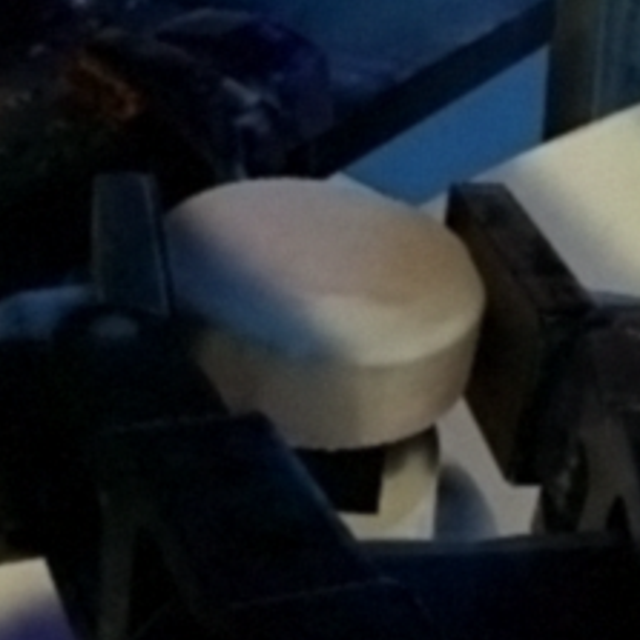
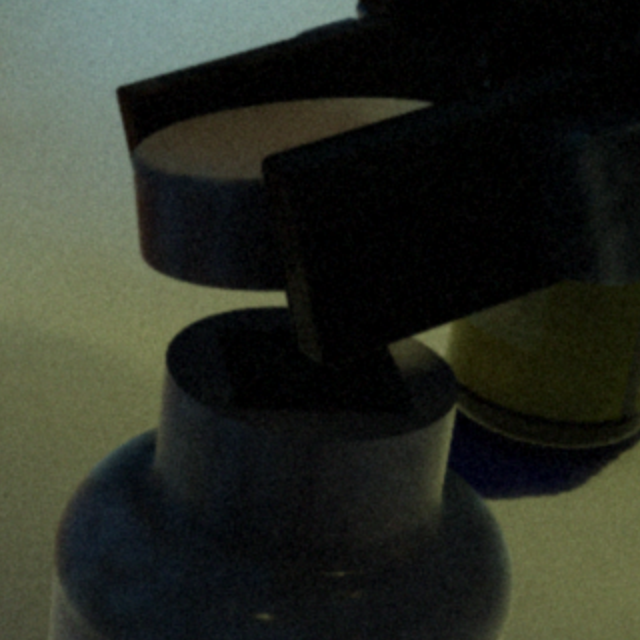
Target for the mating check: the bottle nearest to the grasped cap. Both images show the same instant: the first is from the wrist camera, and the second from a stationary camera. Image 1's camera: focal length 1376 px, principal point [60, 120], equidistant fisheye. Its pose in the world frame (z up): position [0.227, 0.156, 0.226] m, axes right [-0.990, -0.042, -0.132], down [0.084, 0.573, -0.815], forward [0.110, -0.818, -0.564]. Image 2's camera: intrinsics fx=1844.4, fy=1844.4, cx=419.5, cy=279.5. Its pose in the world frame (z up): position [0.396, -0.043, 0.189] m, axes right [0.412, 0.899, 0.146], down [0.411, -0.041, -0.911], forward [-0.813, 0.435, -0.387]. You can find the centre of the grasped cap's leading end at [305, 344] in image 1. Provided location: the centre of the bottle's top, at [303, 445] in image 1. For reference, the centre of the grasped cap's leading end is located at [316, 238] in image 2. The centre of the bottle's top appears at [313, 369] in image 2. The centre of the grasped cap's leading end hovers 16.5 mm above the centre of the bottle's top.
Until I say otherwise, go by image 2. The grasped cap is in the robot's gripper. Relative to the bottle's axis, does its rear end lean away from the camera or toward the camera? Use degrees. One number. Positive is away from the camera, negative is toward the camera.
+5

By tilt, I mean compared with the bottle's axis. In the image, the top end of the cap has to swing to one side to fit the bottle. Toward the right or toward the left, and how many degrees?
Toward the right, 12°

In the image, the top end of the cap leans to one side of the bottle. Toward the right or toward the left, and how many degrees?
Toward the left, 12°
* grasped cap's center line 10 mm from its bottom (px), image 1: [317, 275]
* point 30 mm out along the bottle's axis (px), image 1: [299, 269]
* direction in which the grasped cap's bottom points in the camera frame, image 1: [-0.05, 0.89, 0.45]
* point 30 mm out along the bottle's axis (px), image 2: [346, 129]
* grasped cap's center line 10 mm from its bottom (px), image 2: [309, 153]
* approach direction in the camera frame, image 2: [-0.15, 0.91, 0.39]
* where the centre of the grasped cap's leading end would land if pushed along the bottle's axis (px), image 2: [299, 367]
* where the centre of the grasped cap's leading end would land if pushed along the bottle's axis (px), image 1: [306, 435]
